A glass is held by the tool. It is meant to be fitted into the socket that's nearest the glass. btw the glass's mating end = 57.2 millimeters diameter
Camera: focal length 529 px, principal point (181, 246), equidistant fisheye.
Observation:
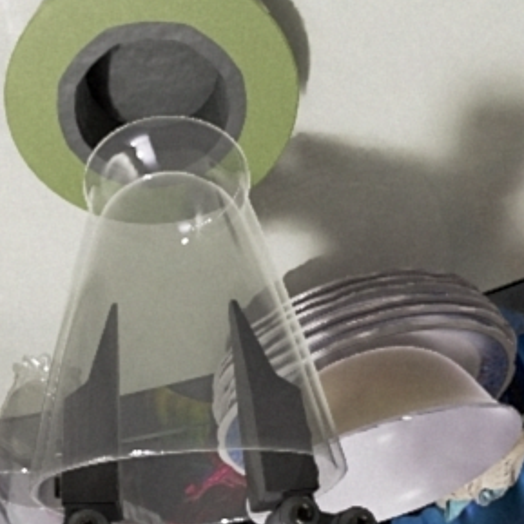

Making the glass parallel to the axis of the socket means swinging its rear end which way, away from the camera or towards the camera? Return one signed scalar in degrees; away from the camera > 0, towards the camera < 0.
-7
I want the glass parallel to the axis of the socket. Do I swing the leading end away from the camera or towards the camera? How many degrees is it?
7 degrees away
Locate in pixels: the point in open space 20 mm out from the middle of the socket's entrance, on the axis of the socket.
(152, 136)
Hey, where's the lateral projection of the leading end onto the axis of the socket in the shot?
(152, 153)
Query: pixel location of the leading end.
(166, 179)
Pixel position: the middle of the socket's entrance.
(151, 110)
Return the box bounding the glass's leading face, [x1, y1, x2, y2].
[86, 113, 245, 232]
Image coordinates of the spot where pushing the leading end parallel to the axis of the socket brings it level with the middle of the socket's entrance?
(163, 134)
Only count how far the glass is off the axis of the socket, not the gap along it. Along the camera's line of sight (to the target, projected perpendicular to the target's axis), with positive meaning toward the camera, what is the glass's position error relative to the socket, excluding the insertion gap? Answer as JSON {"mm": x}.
{"mm": -11}
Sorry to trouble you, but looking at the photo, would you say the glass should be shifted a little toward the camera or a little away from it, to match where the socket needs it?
toward
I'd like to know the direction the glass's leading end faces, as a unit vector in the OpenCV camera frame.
[-0.07, -0.76, 0.65]
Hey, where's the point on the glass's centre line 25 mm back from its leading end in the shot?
(170, 232)
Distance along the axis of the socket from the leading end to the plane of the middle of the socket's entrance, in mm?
31 mm
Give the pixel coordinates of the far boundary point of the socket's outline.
(154, 174)
